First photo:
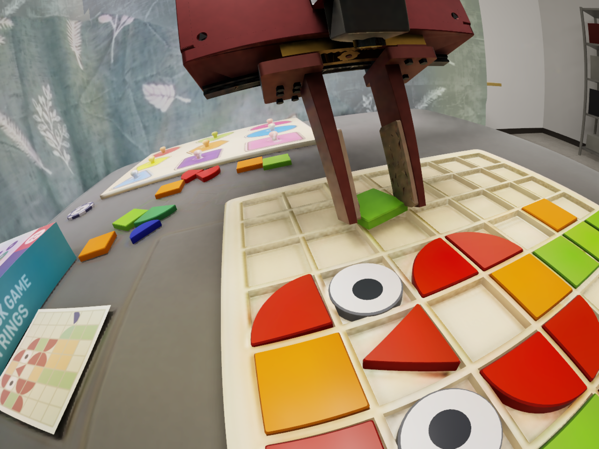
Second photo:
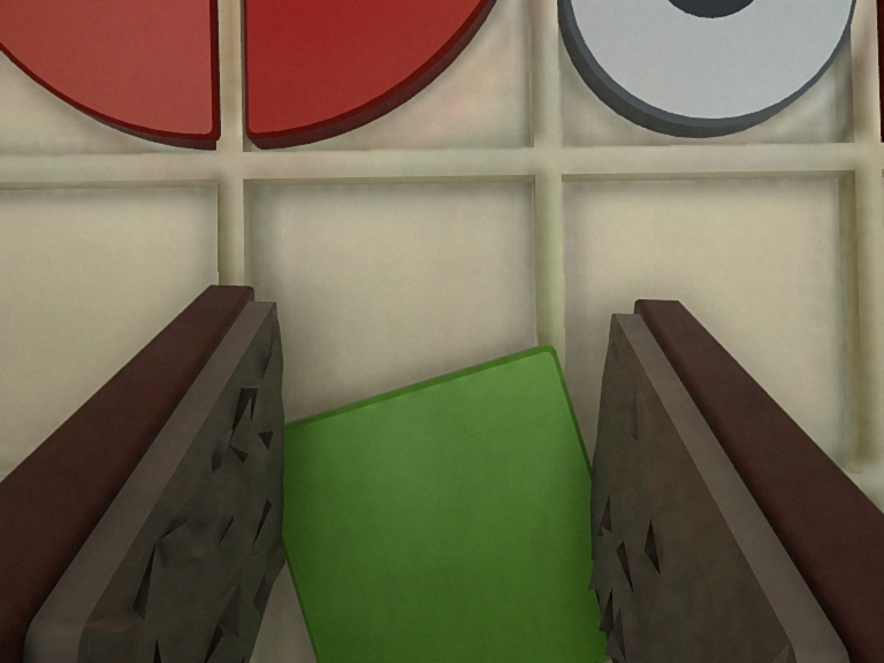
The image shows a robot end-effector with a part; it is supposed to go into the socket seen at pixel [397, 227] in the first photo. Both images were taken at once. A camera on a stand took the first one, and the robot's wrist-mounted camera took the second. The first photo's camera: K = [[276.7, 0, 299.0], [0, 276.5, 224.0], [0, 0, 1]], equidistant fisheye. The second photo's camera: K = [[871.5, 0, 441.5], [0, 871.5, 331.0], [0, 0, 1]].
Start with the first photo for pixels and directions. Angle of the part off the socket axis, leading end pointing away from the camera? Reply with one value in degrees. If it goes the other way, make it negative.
0

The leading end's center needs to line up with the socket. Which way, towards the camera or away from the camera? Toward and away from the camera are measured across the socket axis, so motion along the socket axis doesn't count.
Towards

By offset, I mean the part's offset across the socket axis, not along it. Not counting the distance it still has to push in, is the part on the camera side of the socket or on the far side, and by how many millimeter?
On the far side, 13.8 mm.

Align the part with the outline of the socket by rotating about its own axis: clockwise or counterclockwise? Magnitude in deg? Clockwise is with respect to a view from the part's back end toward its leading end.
16° clockwise

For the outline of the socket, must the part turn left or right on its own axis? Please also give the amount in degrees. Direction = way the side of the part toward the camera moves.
16° left

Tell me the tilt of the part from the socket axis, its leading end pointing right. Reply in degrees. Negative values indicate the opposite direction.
1

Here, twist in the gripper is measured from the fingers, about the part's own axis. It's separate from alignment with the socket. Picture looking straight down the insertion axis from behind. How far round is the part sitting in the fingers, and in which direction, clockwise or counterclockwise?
19° counterclockwise

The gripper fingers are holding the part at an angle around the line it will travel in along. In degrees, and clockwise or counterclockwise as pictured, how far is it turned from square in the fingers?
19 degrees, counterclockwise
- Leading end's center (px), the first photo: [371, 210]
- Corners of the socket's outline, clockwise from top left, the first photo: [359, 221], [406, 209], [436, 235], [384, 251]
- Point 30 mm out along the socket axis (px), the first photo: [397, 165]
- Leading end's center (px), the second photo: [447, 531]
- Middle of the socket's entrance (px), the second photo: [391, 326]
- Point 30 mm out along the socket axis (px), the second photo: [350, 308]
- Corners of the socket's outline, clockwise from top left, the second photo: [242, 178], [536, 172], [541, 476], [244, 480]
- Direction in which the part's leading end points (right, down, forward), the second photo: [0.00, 0.01, 1.00]
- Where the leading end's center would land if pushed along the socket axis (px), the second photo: [447, 527]
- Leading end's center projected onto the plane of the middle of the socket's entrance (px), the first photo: [371, 213]

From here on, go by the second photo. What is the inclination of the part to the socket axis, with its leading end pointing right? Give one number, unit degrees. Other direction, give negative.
-1

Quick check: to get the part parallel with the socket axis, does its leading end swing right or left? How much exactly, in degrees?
1° right
